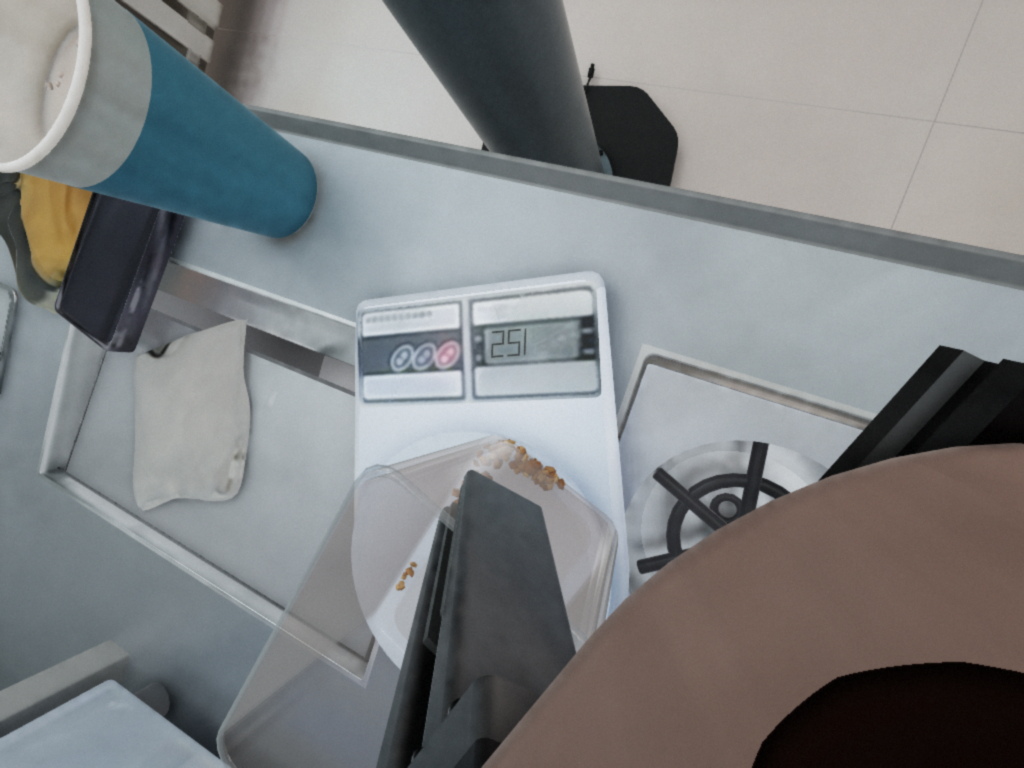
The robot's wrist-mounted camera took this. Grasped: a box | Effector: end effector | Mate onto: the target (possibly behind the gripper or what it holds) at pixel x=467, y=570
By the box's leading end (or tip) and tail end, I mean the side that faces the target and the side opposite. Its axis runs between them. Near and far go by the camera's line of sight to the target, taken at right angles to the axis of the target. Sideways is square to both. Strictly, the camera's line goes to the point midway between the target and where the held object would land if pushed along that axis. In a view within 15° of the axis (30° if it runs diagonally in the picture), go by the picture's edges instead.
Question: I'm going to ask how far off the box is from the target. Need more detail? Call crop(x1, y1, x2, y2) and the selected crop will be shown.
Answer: crop(210, 138, 840, 768)
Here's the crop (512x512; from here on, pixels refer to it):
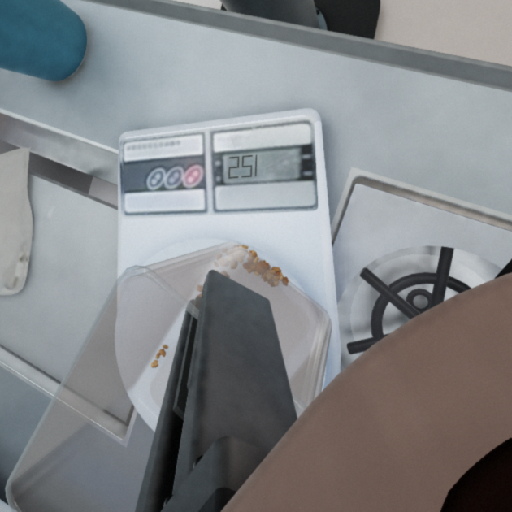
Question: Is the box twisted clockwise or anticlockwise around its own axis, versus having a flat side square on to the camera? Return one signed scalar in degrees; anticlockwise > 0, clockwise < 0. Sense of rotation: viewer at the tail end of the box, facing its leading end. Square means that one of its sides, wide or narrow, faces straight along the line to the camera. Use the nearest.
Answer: 4
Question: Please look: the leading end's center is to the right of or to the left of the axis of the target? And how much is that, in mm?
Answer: right, 8.5 mm
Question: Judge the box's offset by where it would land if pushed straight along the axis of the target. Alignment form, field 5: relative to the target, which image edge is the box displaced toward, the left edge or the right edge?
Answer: Right edge
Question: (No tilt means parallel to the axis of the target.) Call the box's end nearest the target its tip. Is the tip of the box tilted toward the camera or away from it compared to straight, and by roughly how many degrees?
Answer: Toward the camera, 6°
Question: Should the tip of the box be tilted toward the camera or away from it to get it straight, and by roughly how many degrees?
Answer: Away from the camera, 6°
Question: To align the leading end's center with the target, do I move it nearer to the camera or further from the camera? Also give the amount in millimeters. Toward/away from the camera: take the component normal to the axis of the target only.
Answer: further, 12.9 mm
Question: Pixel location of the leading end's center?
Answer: (222, 358)
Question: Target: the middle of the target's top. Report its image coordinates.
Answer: (209, 351)
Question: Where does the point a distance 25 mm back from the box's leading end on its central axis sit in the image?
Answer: (201, 383)
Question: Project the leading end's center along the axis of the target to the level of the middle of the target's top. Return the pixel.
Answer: (231, 348)
